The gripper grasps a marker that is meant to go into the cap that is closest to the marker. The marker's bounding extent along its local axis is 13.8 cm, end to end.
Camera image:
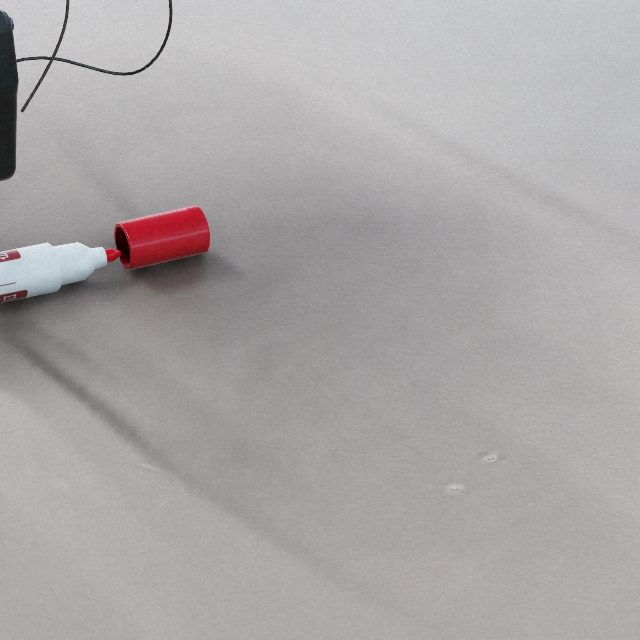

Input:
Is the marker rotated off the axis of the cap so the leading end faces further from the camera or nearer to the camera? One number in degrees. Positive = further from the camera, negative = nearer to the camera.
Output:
1

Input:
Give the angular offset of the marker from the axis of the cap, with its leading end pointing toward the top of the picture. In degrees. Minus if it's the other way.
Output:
-1
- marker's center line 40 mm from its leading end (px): (7, 276)
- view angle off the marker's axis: 72 deg
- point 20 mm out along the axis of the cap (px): (66, 259)
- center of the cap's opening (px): (122, 246)
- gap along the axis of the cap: 1.4 mm
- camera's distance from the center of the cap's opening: 75.7 cm
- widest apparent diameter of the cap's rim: 41 px
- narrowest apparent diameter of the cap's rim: 12 px
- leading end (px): (120, 253)
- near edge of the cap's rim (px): (128, 245)
